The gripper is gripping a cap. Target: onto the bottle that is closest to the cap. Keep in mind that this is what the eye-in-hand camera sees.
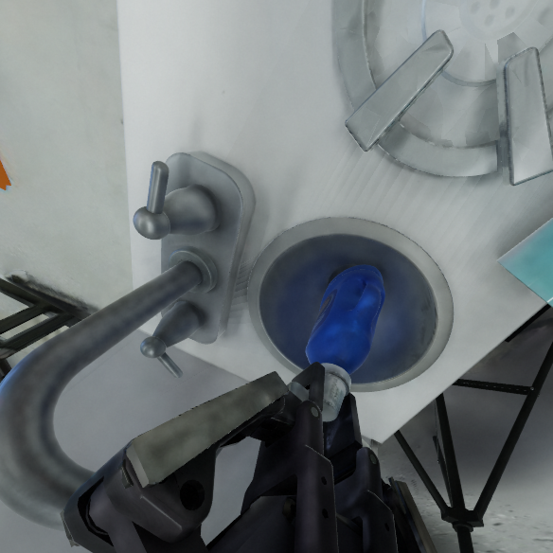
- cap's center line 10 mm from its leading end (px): [326, 390]

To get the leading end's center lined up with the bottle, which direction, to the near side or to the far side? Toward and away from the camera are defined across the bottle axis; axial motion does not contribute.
far side
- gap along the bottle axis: 12 mm
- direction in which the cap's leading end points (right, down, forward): [0.28, -0.55, 0.79]
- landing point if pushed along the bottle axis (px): [334, 363]
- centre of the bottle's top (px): [334, 367]
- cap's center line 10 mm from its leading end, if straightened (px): [327, 390]
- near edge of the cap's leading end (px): [334, 363]
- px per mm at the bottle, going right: 1.5
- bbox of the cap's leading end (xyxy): [311, 362, 351, 391]
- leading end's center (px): [330, 377]
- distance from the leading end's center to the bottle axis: 3 mm
